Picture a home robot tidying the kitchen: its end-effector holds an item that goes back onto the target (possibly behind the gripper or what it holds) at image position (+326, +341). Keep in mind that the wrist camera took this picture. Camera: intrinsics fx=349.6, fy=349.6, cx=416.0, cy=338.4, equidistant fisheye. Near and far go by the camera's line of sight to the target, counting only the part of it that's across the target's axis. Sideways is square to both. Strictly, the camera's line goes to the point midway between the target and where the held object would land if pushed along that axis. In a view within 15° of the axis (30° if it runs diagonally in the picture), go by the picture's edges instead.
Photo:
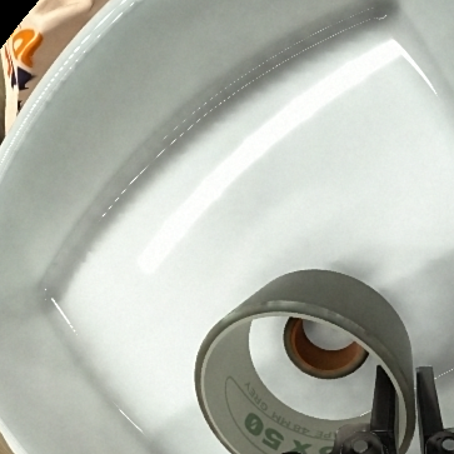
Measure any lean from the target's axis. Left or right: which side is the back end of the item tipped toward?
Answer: Left
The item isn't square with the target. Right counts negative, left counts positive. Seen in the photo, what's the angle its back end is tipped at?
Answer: 4.4°
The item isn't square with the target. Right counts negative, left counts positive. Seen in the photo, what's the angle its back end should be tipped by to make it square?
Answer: -4.4°
